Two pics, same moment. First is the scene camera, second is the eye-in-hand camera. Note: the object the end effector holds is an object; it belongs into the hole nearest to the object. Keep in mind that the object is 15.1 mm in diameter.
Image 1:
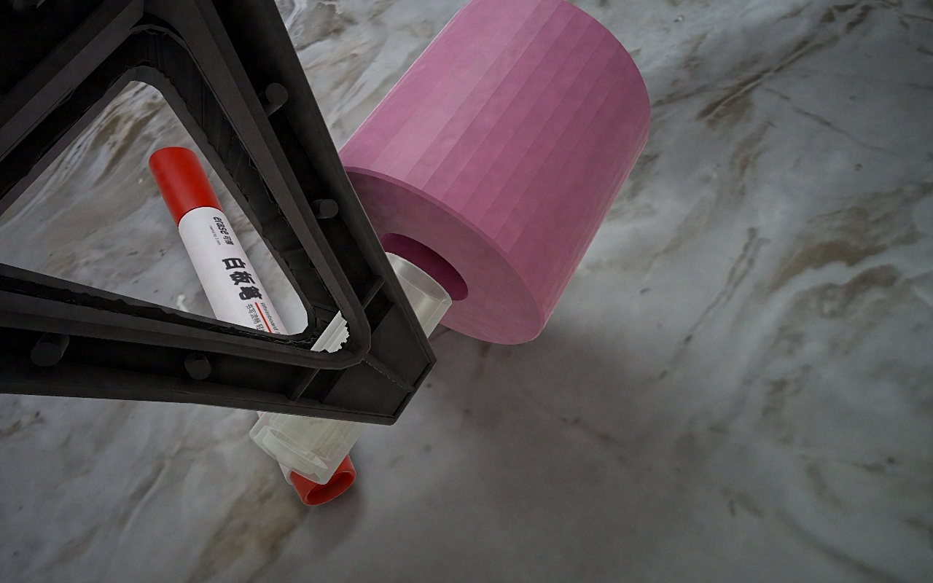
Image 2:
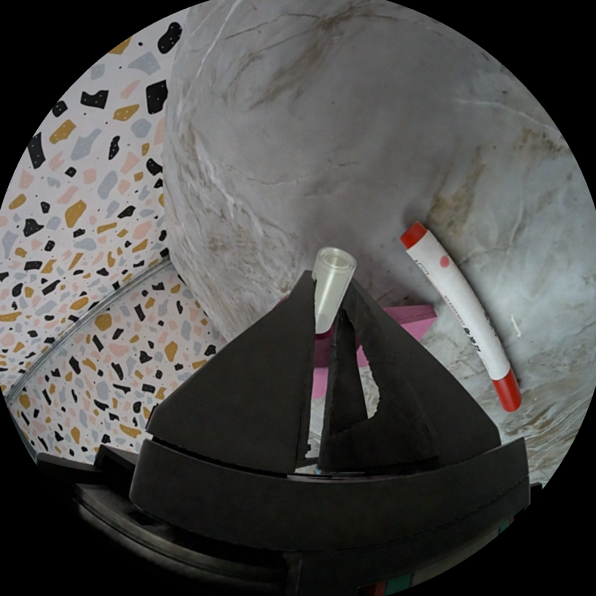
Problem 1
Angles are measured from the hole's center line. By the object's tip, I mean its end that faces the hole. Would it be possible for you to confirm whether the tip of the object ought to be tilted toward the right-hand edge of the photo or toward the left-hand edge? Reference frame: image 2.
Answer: It ought to be tilted toward the right-hand edge.

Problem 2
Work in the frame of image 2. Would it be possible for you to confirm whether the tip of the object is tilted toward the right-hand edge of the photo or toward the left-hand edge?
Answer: It is tilted toward the left-hand edge.

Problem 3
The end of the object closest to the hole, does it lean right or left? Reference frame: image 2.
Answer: It leans left.

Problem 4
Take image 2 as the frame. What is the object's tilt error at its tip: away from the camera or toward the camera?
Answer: The tip is off by 2° toward the camera.

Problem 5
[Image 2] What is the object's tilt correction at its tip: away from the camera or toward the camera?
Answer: The tip needs 2° away from the camera.
